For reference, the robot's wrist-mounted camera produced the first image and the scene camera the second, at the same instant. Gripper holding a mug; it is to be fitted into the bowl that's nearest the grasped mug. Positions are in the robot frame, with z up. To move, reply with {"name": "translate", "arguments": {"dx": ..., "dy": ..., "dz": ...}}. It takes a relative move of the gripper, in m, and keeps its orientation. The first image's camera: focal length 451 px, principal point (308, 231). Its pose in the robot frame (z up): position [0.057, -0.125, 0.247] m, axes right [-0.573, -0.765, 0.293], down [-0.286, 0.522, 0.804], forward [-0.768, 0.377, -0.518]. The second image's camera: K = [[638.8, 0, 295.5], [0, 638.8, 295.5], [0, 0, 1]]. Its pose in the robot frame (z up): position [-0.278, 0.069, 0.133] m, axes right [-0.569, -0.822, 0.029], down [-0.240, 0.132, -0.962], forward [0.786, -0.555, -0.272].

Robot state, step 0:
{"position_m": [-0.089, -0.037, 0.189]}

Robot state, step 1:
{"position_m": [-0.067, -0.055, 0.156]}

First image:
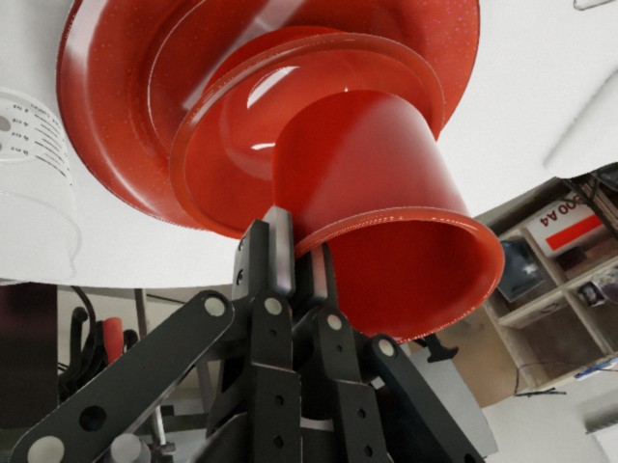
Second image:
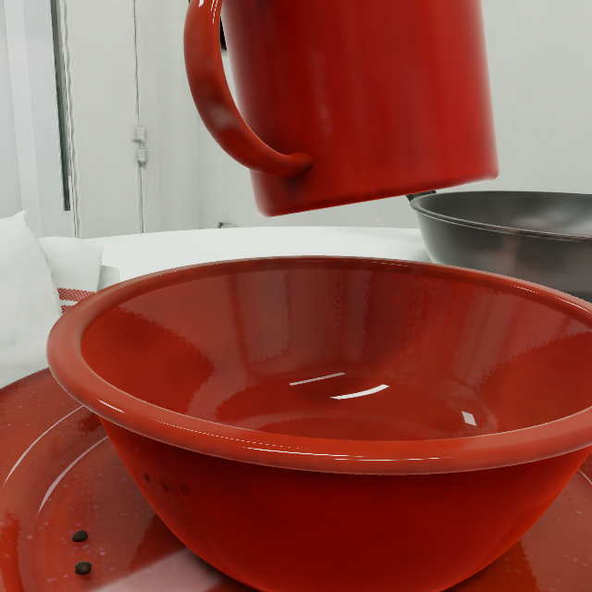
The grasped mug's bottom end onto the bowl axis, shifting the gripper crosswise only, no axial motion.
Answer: {"name": "translate", "arguments": {"dx": -0.021, "dy": 0.028, "dz": 0.000}}
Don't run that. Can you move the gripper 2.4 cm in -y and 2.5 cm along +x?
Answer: {"name": "translate", "arguments": {"dx": 0.025, "dy": -0.024, "dz": 0.000}}
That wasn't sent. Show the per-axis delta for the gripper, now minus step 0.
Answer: [0.022, -0.018, -0.033]
